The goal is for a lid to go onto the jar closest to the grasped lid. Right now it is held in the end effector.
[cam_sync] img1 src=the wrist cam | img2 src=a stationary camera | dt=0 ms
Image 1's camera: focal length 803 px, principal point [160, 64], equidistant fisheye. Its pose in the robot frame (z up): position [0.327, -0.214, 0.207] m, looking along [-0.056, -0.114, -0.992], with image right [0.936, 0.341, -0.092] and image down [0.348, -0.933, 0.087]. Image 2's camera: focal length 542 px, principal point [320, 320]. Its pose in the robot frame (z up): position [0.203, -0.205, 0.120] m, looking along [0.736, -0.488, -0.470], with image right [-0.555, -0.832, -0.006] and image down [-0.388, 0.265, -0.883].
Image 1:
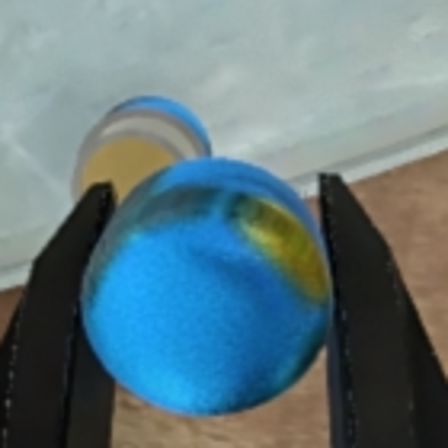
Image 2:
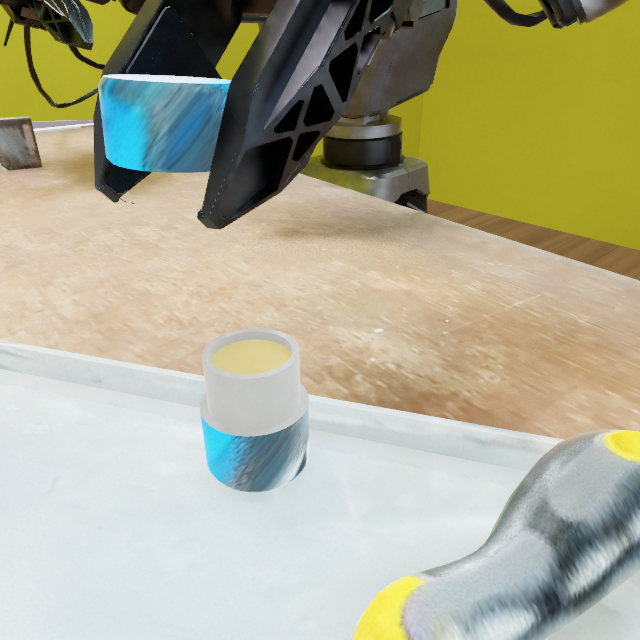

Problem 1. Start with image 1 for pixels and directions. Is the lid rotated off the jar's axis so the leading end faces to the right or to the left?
Right
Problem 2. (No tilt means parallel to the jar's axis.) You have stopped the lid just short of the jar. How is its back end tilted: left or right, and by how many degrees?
Left, 1.5°
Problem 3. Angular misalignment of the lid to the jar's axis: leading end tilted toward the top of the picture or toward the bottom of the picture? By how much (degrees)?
3.6° up
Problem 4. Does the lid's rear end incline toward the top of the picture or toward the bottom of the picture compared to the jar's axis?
Down
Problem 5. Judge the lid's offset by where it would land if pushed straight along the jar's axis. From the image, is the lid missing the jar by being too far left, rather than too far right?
No
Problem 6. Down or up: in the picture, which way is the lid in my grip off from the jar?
up
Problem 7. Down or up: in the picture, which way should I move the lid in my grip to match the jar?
down
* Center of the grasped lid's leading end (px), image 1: [213, 262]
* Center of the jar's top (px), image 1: [133, 191]
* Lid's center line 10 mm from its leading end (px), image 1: [209, 289]
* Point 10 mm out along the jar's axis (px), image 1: [126, 203]
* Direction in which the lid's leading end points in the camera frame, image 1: [0.12, -0.15, 0.98]
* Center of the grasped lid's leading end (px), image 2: [177, 160]
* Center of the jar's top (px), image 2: [250, 351]
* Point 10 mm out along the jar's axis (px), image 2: [248, 319]
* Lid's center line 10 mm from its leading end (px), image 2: [175, 117]
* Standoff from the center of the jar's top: 50.5 mm
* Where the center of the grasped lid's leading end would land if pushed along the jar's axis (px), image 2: [199, 335]
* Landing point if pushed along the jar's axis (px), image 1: [220, 183]
